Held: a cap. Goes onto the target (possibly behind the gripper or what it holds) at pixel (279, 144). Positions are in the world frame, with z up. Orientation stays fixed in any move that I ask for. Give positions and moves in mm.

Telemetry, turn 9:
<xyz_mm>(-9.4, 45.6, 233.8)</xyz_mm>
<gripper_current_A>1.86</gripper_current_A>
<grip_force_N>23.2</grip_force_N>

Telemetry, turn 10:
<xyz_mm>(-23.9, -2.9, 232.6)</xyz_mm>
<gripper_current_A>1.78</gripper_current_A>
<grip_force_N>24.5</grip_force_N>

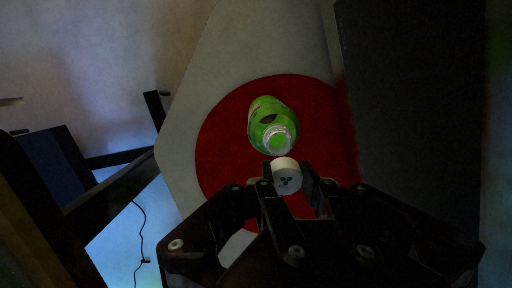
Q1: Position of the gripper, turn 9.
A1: (-9.4, 45.6, 233.8)

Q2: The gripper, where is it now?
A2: (-23.9, -2.9, 232.6)
